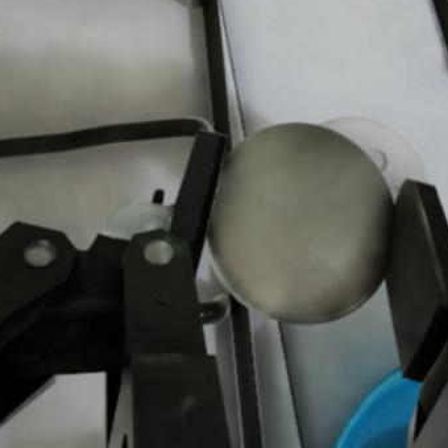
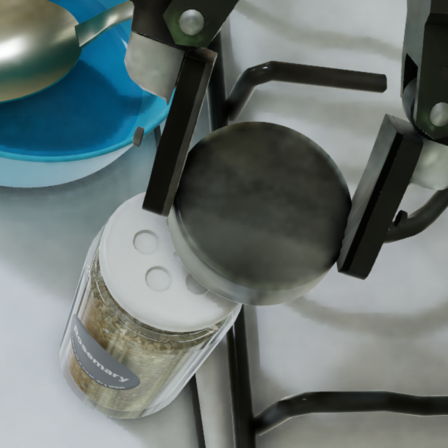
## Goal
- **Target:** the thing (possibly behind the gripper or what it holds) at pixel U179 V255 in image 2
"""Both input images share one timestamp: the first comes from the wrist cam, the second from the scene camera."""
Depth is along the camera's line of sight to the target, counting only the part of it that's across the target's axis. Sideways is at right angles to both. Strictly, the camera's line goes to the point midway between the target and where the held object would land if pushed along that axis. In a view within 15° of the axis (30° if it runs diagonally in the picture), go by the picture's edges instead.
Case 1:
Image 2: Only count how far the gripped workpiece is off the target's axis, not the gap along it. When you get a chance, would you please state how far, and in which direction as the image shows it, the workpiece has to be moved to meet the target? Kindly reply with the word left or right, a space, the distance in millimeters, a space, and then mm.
left 12.6 mm
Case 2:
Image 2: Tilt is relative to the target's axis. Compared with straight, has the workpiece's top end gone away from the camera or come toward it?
Toward
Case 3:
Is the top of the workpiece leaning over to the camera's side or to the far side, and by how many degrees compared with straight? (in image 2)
To the camera's side, 5 degrees.
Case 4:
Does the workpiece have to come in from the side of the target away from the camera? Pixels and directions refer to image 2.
Yes
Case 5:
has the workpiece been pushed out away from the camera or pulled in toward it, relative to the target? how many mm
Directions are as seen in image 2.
pushed out away from the camera, 16.3 mm
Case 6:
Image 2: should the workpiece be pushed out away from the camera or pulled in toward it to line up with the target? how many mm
pulled in toward the camera, 16.3 mm
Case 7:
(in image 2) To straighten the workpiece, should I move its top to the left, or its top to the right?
Top to the right
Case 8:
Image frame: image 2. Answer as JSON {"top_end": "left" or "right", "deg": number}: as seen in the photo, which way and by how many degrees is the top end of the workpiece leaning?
{"top_end": "left", "deg": 3}
